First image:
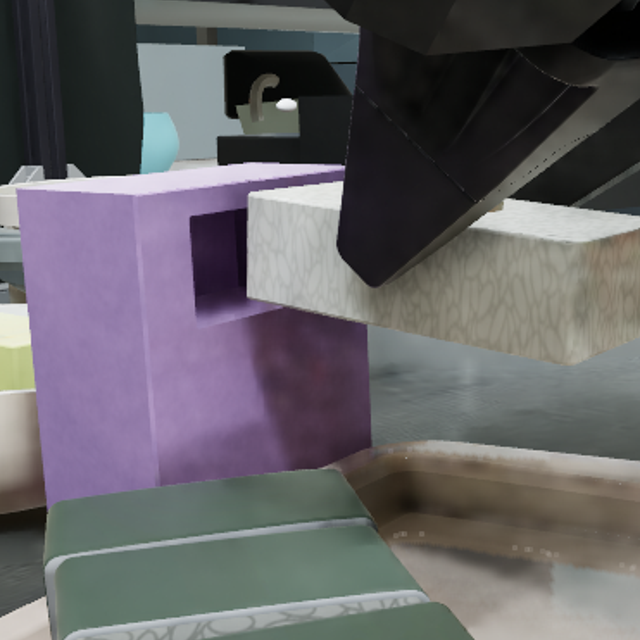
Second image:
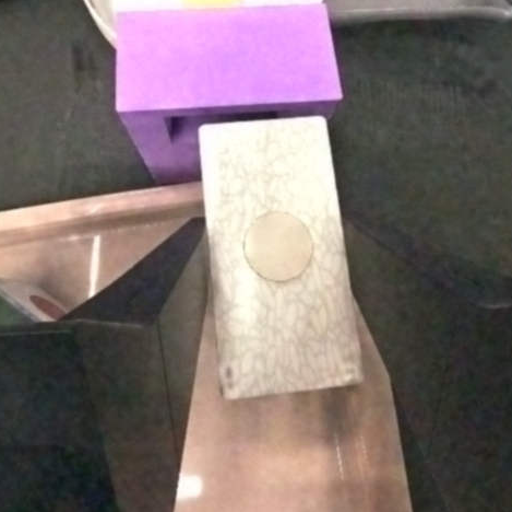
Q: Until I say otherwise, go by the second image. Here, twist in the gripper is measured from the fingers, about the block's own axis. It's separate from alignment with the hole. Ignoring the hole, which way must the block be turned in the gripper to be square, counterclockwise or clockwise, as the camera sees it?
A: It must be turned counterclockwise in the gripper.
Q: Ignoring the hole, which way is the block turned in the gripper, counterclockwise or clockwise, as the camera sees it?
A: It's turned clockwise in the gripper.
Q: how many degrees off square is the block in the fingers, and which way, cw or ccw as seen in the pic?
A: 4° cw
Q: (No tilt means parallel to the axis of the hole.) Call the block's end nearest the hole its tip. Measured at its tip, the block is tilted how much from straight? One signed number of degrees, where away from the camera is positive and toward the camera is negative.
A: -5°
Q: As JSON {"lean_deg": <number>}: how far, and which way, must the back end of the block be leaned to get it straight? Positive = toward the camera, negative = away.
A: {"lean_deg": 5}
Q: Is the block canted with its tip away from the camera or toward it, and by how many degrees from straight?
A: Tip toward the camera, 5°
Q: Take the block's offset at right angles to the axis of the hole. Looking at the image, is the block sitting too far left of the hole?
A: No
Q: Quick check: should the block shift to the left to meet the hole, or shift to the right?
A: It should shift to the left.
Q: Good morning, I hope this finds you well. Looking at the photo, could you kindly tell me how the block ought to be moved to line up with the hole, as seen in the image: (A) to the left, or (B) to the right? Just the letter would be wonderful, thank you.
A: A
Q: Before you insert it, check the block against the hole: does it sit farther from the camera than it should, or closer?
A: Closer
